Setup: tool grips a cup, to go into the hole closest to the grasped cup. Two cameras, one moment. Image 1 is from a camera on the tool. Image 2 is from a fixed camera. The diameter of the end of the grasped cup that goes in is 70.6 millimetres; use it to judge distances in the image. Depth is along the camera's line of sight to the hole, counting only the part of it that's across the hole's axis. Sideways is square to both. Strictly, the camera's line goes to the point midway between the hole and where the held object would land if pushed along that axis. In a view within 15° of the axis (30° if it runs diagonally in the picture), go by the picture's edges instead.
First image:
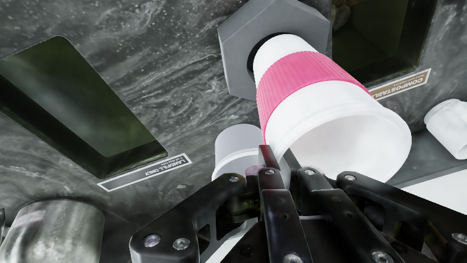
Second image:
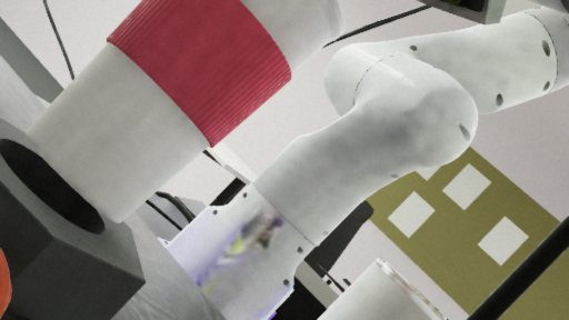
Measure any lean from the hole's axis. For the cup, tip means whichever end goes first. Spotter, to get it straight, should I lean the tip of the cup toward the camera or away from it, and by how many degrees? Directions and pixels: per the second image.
Away from the camera, 8°
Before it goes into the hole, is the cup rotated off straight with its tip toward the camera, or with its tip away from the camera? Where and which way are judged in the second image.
It's rotated with its tip toward the camera.
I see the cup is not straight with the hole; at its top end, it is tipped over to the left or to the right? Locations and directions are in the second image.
It is tipped to the right.
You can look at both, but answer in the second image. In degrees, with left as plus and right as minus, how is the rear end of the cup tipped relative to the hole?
-2°
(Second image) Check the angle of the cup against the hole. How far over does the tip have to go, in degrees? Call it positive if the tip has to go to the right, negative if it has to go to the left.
+2°
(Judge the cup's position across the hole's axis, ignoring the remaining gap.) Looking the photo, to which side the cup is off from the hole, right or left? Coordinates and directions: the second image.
Right
